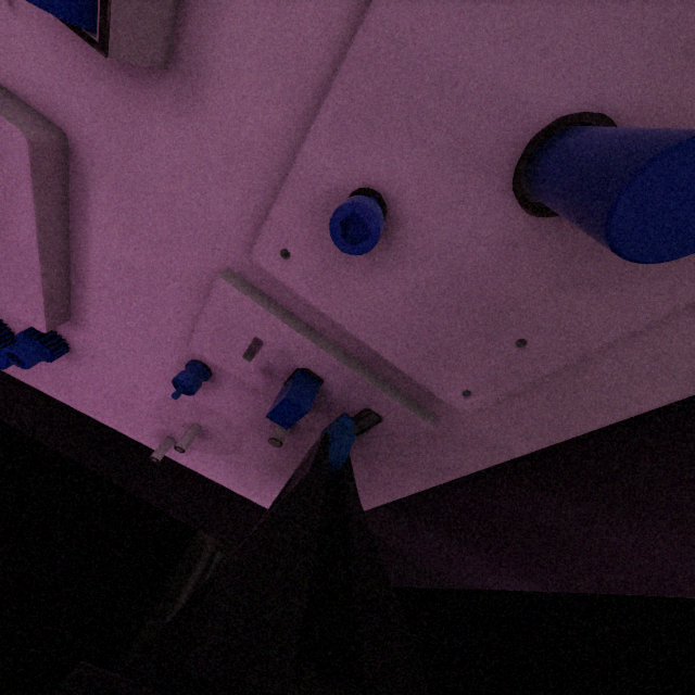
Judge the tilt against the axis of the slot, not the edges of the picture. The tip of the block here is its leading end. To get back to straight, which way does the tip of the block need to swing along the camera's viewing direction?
Toward the camera

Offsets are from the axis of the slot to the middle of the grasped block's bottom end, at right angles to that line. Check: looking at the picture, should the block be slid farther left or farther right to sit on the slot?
Farther right

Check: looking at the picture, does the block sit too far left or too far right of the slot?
Too far left
